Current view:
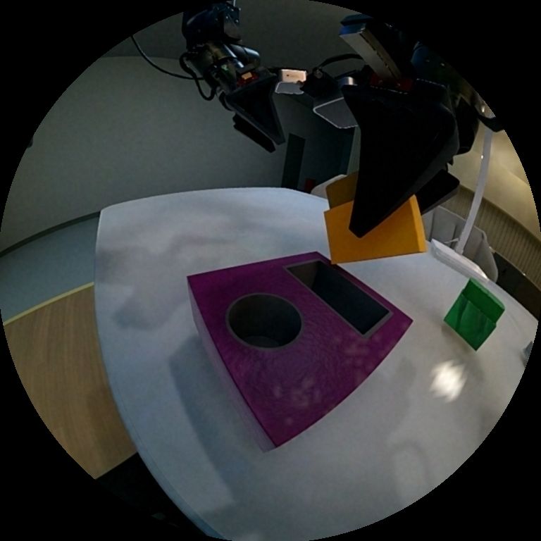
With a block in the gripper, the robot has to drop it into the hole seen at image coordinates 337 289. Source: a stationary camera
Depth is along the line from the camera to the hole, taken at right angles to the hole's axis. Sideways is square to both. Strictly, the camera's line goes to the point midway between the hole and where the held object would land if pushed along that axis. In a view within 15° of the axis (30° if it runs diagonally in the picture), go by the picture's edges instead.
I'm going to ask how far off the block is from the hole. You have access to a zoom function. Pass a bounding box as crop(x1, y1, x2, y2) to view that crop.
crop(260, 140, 470, 350)
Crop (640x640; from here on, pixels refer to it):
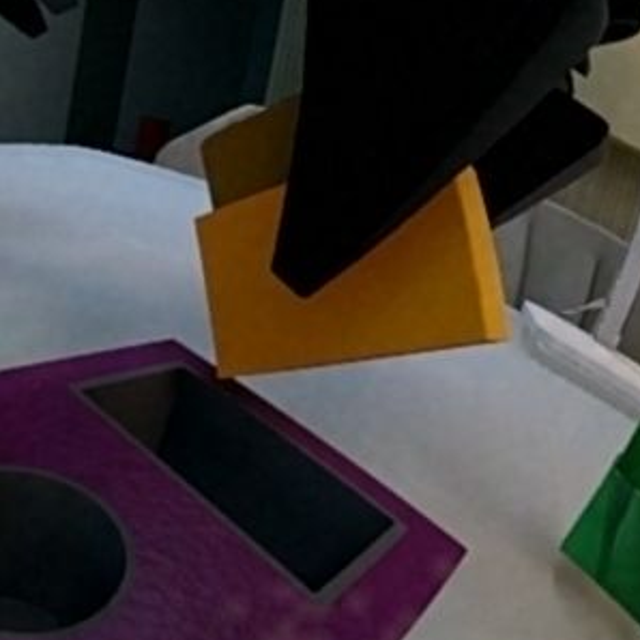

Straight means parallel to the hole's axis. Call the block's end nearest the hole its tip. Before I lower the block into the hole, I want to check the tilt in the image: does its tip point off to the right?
Yes

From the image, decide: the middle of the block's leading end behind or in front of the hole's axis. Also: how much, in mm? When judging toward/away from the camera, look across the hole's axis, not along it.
24.7 mm behind

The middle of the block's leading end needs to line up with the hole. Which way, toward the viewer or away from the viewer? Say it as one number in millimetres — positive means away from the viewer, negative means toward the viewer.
-24.7

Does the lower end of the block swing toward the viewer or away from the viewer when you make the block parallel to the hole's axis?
Away

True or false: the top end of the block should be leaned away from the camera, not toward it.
False

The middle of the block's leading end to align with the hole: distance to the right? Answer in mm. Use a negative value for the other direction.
-17.6

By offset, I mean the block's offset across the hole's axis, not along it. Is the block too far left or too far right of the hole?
right

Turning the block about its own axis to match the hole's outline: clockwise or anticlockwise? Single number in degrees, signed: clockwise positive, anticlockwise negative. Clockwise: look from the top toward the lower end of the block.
1.5

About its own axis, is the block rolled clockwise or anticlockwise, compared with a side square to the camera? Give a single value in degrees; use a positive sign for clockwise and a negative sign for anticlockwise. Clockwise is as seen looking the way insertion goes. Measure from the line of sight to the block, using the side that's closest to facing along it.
22.1

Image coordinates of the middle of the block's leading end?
(366,359)

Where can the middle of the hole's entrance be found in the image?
(237,455)

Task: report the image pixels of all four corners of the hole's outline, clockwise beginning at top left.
(78,390), (183,366), (396,522), (314,594)

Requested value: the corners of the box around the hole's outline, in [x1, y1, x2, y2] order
[78, 366, 396, 594]

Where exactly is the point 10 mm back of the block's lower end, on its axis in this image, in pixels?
(359,313)

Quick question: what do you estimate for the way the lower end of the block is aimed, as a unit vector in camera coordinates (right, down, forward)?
[0.12, 0.99, -0.02]

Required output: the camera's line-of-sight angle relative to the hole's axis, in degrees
58.5

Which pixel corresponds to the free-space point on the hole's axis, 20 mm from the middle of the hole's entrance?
(270,368)

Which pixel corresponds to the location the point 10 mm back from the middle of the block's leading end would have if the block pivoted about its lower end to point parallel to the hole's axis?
(382,318)

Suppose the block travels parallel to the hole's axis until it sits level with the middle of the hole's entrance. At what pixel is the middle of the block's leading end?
(332,437)
